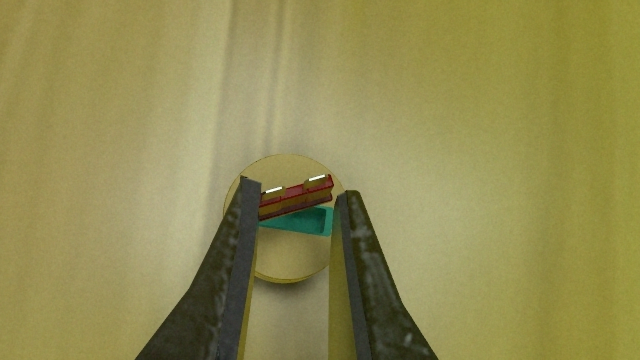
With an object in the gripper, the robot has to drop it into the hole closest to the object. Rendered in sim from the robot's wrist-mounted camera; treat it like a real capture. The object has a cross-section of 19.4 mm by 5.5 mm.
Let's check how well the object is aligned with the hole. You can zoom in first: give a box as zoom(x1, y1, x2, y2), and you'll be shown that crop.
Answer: zoom(220, 130, 400, 310)
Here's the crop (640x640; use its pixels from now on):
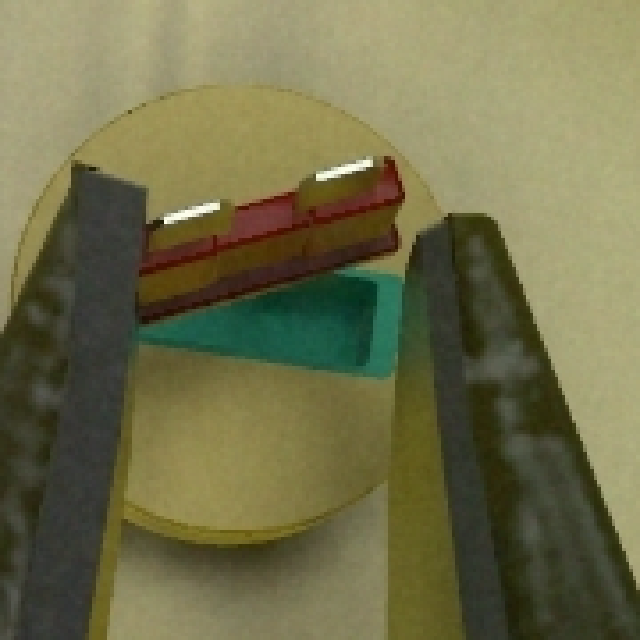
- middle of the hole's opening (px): [239, 304]
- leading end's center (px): [250, 255]
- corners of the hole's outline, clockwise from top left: [111, 239], [380, 280], [367, 368], [97, 327]
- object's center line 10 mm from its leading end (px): [259, 224]
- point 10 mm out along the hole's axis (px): [247, 284]
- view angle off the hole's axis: 9°
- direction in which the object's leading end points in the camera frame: [-0.10, 0.23, 0.97]
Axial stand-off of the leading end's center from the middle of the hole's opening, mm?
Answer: Can't tell exactly from nearly end-on: roughly 20 to 38 mm. A look from the side would help.
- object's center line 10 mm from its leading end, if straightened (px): [259, 229]
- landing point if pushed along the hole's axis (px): [233, 303]
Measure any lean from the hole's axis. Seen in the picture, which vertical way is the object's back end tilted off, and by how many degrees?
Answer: Up, 2°
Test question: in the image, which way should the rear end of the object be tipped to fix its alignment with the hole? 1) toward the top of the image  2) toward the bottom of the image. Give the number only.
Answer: 2
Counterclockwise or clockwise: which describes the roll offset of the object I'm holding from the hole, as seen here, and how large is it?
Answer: Counterclockwise, 25°.
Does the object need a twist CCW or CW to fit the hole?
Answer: It needs a 25° twist CW.
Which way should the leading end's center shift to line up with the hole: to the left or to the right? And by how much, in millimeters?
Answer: 0.5 mm right
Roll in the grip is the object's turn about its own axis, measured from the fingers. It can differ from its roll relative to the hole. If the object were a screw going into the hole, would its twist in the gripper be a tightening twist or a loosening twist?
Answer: It would be a loosening twist of 21 degrees.
